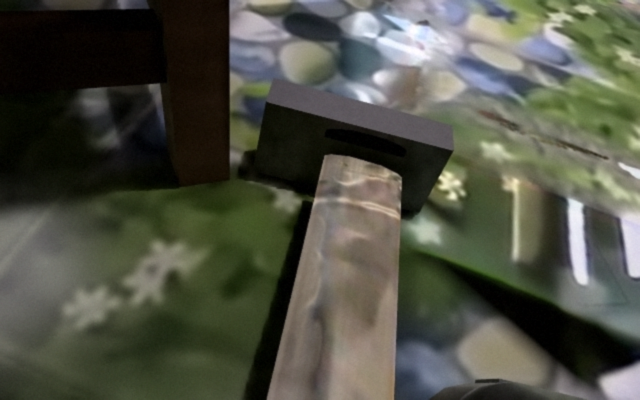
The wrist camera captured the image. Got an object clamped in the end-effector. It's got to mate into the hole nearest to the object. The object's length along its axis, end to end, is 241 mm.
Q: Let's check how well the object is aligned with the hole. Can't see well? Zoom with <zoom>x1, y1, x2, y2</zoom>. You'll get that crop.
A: <zoom>200, 20, 580, 400</zoom>
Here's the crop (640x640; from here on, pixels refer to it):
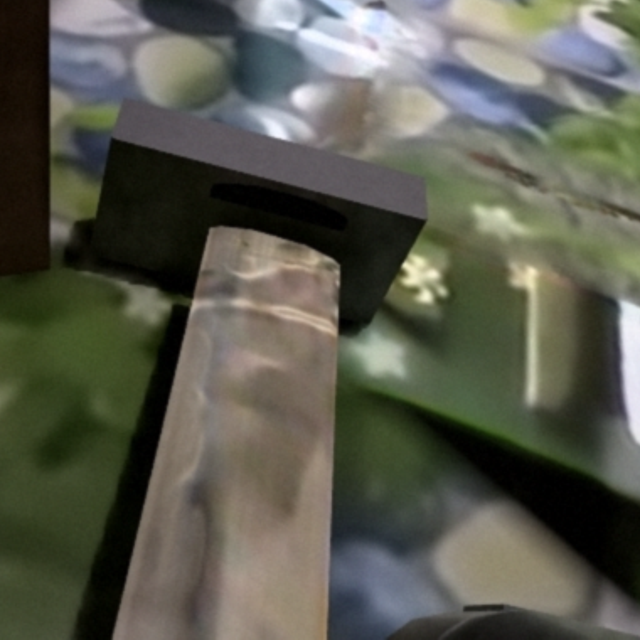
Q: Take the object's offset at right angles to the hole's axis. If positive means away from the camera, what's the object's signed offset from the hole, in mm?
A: +12.9 mm
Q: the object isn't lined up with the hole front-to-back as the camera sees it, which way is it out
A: back, away from the camera
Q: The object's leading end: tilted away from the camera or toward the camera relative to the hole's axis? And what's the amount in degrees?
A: 11° away
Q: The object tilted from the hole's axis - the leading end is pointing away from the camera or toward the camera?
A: away
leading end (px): (274, 247)
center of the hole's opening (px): (280, 203)
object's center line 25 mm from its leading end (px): (269, 288)
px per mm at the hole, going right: 3.0
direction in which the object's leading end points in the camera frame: [0.13, -0.58, 0.81]
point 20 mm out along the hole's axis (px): (276, 243)
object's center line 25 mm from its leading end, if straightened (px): (269, 300)
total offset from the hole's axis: 12.9 mm
